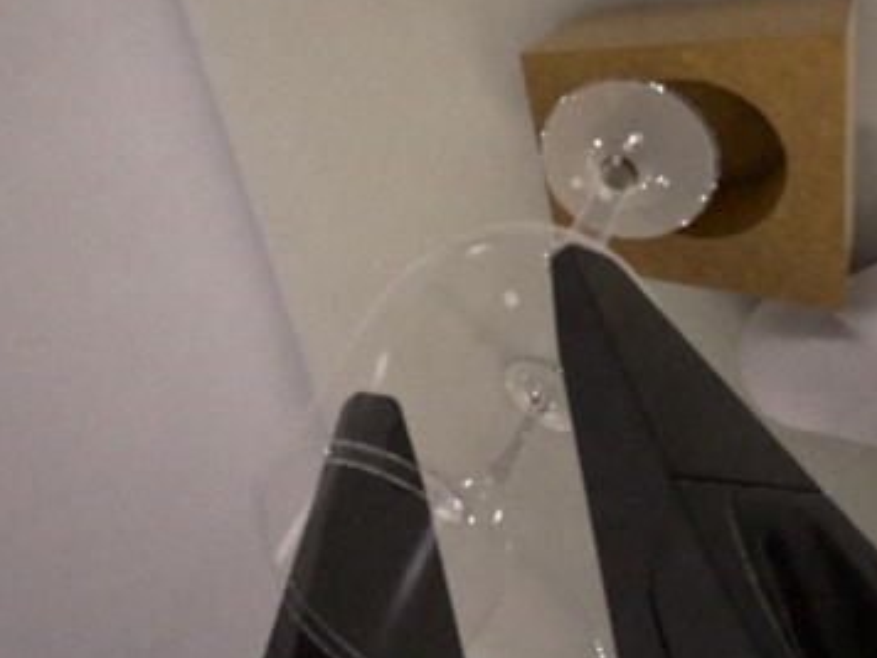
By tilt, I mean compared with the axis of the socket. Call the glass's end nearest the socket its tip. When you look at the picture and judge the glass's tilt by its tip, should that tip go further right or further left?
The tip should go further right.
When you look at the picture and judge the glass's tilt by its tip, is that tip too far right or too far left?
The tip is too far left.
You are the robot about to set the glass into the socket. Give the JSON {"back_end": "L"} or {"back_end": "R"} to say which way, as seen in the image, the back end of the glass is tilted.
{"back_end": "R"}
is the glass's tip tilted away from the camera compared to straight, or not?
yes
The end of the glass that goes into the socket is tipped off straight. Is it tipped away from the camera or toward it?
away
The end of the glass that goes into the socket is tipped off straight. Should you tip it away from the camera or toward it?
toward
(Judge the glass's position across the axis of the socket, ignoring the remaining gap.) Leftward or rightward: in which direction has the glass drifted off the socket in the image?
Leftward
